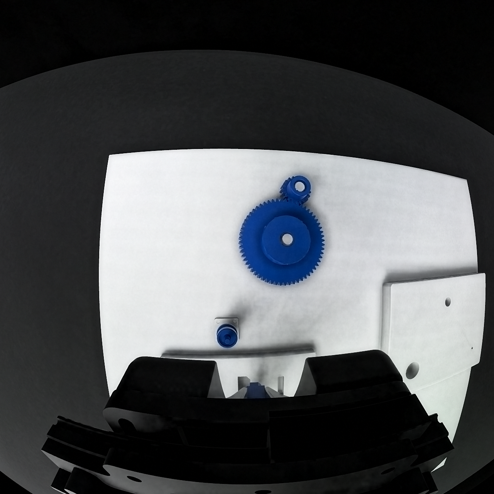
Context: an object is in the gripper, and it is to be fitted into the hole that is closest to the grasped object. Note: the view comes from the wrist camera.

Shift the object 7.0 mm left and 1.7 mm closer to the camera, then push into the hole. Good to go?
No. Swing the object's rear end 6° right, pivoting on its leading end. Then make that move, and slide it straight in.

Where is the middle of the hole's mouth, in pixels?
(244, 387)

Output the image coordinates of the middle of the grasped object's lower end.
(255, 392)

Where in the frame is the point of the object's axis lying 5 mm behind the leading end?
(256, 395)

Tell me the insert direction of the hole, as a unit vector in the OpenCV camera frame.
[-0.09, 0.10, 0.99]

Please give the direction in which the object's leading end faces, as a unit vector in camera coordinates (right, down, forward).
[0.01, 0.08, 1.00]

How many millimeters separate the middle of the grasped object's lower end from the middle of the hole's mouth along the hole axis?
8.4 mm

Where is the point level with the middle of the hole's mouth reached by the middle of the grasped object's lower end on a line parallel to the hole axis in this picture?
(254, 387)
